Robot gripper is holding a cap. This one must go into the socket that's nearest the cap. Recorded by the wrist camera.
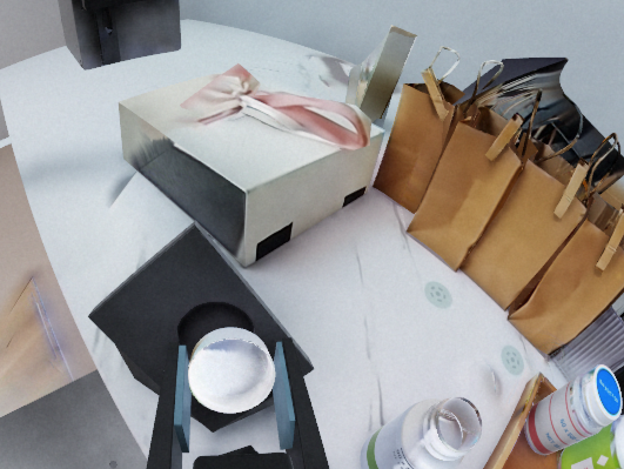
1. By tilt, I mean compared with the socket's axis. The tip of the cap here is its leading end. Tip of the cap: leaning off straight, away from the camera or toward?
Away

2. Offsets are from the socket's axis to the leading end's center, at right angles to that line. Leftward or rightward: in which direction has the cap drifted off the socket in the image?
Rightward

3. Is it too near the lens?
No

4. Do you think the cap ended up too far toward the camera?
No
